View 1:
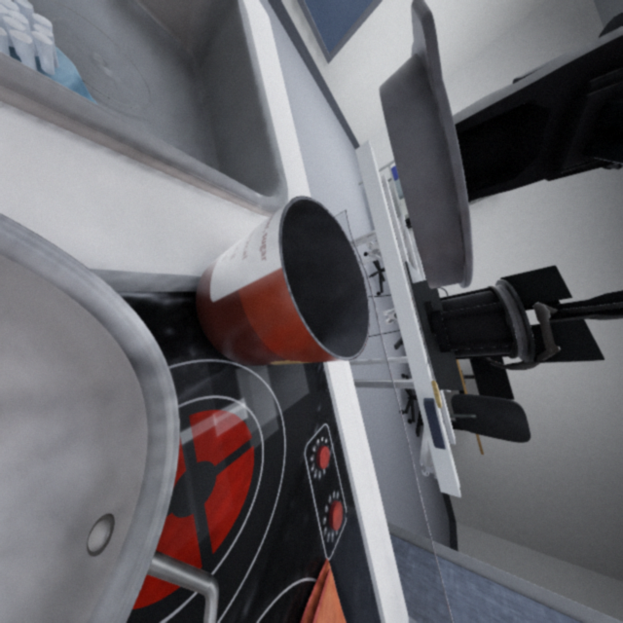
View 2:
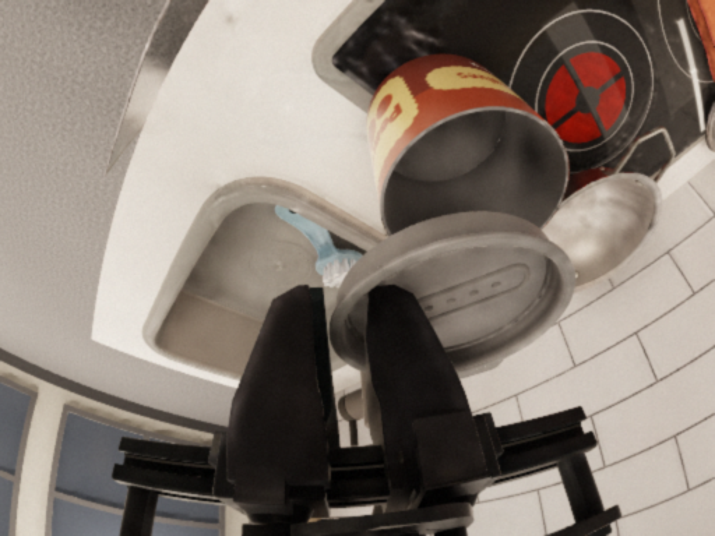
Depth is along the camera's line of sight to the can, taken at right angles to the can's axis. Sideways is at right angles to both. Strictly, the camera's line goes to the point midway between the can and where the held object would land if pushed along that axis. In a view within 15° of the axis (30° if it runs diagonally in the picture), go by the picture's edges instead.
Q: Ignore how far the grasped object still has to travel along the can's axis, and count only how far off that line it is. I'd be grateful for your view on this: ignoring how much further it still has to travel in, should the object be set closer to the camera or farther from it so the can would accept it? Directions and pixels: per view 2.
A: closer

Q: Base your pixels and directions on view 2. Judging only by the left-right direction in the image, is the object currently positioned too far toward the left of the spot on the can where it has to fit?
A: Yes

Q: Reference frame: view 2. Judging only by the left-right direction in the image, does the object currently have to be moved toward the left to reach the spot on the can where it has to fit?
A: No
